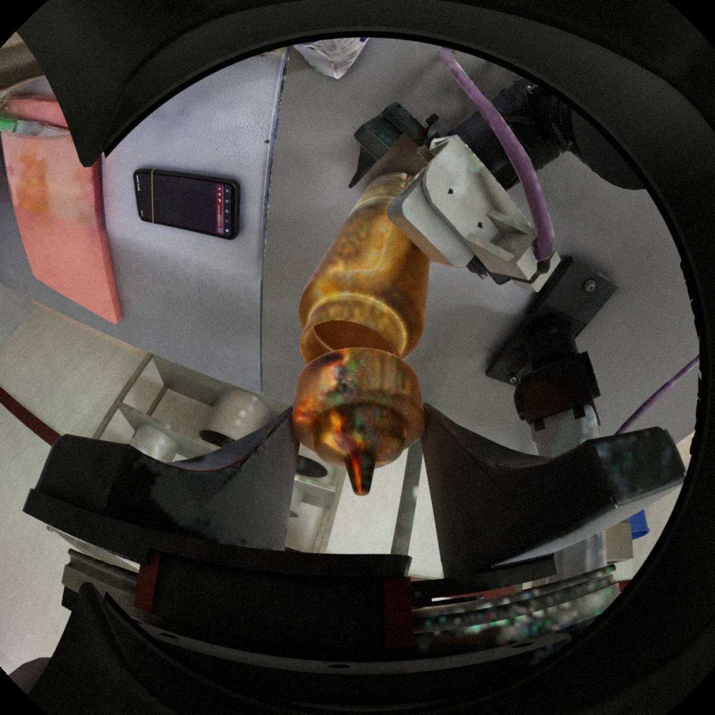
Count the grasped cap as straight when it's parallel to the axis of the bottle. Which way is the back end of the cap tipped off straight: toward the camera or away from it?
The back end is tipped toward the camera.

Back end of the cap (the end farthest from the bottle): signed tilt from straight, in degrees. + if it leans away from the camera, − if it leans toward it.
-6°

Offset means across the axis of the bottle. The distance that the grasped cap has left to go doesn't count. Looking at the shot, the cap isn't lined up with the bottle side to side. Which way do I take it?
Left

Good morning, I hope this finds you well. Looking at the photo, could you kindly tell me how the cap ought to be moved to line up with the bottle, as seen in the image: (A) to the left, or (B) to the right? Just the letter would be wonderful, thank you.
A

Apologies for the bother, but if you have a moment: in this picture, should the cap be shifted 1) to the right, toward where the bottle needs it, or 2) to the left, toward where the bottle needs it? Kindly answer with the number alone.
2

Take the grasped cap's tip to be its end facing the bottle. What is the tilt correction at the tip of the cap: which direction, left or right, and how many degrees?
Right, 12°
